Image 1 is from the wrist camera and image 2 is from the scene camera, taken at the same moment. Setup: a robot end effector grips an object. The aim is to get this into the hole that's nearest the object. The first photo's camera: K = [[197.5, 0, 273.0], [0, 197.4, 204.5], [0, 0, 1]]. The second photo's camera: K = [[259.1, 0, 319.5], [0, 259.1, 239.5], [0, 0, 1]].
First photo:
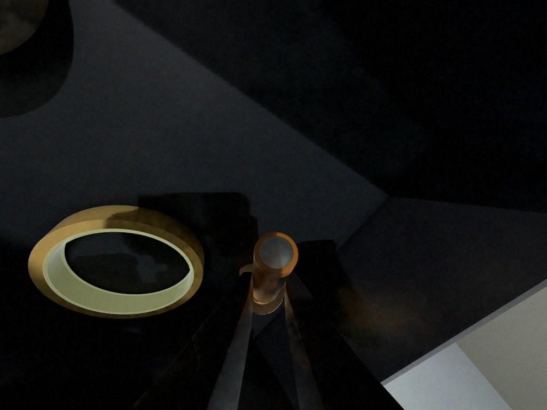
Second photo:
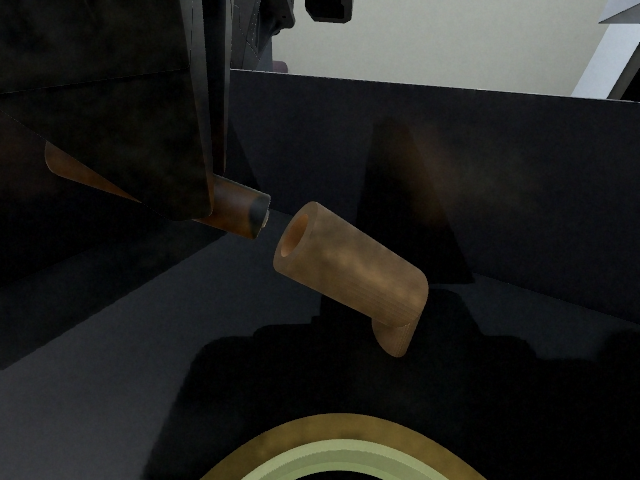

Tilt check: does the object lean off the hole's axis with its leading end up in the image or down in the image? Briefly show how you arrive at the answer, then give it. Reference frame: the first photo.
Leading end at [264, 288]
50 mm back along its center line: [276, 251]
If it were straight, that would be at [281, 286]
The difference has a component of 34.7 px up in the image
At about 3.46 px/mm, that's 34.7 / 3.46 = 10.0 mm
Its rear end leans asin(10.0 / 50) = 12° that way, so its leading end points down in the image
So: down
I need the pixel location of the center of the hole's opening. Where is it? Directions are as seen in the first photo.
[262, 289]
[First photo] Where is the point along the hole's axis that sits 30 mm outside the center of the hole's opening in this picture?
[269, 288]
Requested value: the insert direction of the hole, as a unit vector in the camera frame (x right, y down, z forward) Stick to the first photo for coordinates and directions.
[-0.14, 0.40, 0.91]
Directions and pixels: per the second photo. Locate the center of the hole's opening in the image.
[294, 235]
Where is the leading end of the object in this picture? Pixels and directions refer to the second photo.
[266, 219]
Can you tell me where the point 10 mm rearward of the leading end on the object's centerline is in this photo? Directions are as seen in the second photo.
[233, 207]
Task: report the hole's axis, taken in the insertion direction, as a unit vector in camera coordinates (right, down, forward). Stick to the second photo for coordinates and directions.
[0.79, 0.47, 0.39]
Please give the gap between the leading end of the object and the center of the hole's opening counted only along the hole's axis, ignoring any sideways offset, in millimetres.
9.7
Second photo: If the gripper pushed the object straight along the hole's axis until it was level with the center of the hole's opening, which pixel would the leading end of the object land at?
[293, 235]
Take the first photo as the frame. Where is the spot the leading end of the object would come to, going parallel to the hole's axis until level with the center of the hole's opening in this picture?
[263, 289]
